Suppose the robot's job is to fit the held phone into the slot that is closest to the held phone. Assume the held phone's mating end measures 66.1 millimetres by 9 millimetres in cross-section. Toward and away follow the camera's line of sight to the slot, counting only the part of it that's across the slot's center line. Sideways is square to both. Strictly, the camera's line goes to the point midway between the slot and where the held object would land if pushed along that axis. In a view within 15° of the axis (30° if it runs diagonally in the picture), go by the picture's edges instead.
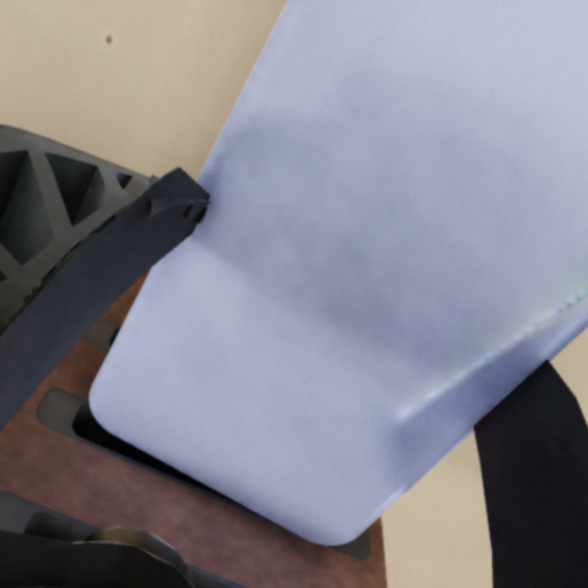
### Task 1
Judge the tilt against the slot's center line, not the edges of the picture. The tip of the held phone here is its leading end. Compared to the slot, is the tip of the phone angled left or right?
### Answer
Left.
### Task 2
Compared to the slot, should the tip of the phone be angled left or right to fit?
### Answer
Right.
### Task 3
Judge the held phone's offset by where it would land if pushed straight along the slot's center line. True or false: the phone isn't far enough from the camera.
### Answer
True
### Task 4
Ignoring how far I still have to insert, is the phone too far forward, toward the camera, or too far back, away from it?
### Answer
It's too far forward.
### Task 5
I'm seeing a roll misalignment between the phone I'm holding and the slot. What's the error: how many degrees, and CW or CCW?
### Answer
6° CW
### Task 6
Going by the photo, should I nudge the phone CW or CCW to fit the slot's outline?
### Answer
Nudge it 6° CCW.
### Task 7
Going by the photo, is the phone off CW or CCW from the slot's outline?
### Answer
It's off 6° CW.
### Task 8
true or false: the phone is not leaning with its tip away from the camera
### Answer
false
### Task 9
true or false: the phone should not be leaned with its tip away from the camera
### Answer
true
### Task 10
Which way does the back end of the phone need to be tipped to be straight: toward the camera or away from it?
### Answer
The back end needs to be tipped away from the camera.
